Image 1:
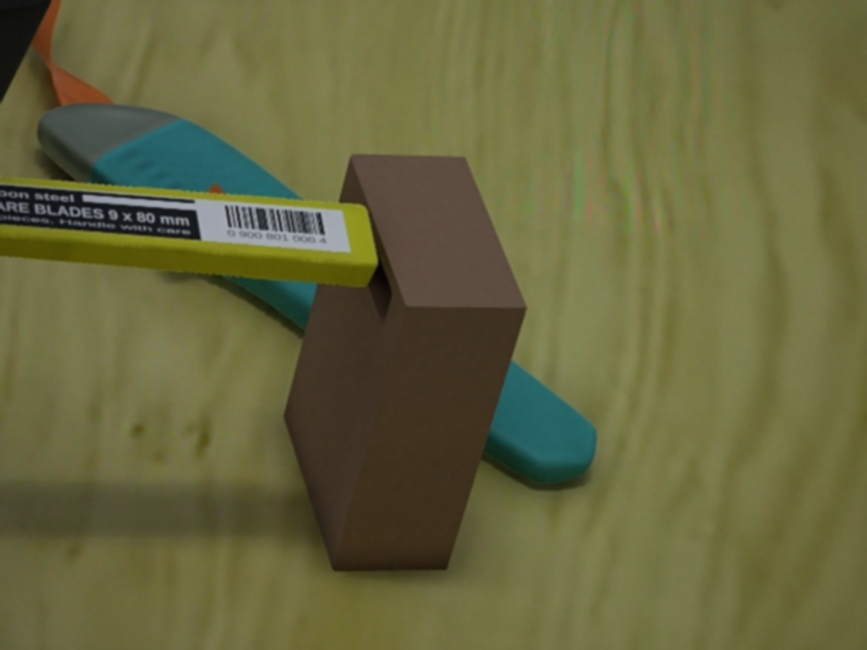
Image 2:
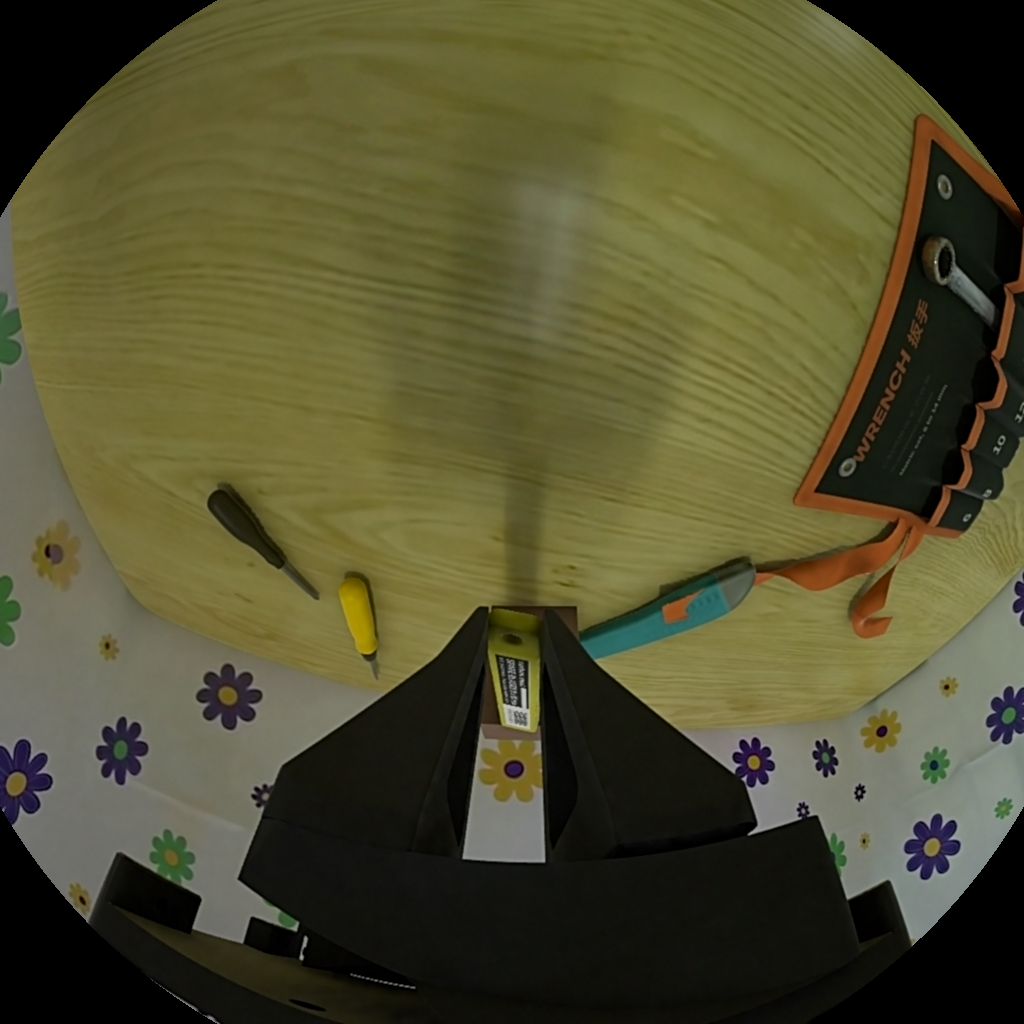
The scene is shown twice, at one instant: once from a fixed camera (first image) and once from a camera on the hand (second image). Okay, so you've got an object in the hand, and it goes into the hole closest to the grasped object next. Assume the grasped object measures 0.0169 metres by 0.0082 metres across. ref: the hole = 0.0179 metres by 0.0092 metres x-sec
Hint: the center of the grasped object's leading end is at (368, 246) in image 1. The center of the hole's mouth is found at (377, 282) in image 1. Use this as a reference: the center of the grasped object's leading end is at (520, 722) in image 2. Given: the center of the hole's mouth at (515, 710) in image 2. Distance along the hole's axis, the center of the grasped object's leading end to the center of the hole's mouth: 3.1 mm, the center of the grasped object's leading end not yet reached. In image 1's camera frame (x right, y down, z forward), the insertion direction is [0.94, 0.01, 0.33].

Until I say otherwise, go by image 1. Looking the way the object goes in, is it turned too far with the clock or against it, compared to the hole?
With it

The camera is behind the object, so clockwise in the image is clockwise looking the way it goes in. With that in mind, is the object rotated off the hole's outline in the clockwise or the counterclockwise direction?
It's rotated off in the clockwise direction.

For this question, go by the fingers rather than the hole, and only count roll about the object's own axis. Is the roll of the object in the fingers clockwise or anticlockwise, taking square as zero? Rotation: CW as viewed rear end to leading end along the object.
Clockwise

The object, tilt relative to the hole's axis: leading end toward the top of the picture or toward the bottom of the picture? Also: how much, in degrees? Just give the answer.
3° down

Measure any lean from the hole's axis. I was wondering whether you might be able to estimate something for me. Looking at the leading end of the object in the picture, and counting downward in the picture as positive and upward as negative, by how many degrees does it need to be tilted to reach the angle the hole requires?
-3°

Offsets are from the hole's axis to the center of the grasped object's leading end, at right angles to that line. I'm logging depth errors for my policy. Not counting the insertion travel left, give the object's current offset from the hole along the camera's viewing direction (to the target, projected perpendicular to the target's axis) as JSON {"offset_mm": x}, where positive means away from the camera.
{"offset_mm": -2.7}

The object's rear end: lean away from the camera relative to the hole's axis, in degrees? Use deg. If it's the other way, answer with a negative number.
-2

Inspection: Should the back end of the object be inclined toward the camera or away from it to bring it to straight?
The back end should be inclined 2° away from the camera.
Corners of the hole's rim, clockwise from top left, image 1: (372, 238), (392, 292), (383, 327), (363, 272)
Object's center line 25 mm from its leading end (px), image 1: (253, 236)
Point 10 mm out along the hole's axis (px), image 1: (331, 281)
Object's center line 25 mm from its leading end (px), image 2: (519, 707)
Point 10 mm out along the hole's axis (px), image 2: (515, 703)
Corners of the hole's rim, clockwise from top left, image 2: (498, 701), (534, 702), (533, 719), (497, 718)
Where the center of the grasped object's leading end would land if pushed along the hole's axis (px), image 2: (520, 724)
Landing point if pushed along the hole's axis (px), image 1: (382, 246)
